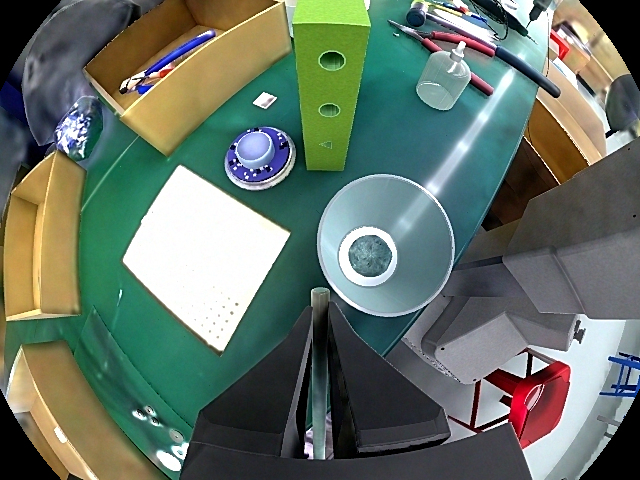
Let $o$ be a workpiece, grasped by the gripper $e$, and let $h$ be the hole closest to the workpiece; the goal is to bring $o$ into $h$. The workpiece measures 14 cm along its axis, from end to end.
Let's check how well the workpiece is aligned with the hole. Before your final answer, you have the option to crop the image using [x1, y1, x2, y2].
[70, 60, 440, 430]
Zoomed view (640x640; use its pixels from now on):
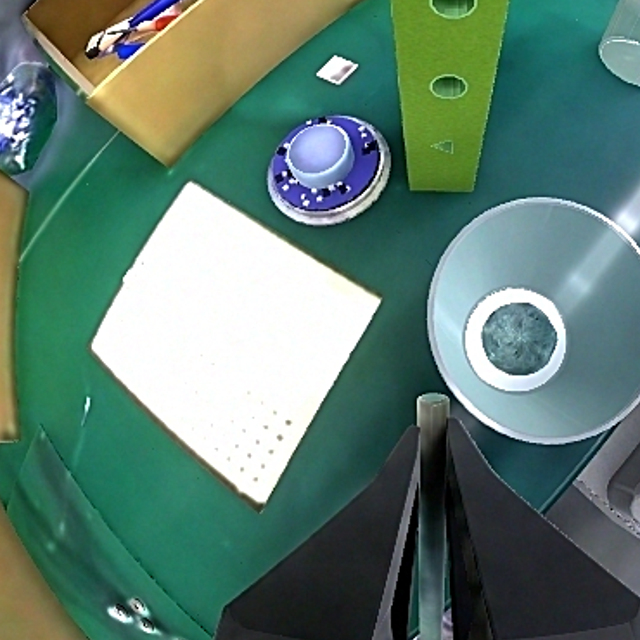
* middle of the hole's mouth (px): (448, 87)
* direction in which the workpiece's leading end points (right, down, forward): [0.01, -0.99, -0.14]
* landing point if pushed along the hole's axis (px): (440, 96)

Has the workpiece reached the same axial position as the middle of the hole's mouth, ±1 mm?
no
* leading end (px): (433, 397)

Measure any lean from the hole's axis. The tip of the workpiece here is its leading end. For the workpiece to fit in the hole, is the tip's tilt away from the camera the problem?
No

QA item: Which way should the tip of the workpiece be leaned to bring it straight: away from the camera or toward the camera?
The tip should be leaned 19° away from the camera.

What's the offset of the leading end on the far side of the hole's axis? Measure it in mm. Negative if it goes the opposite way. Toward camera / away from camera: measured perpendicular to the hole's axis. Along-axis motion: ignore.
5.0
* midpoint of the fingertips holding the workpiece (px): (432, 437)
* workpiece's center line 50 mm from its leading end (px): (432, 546)
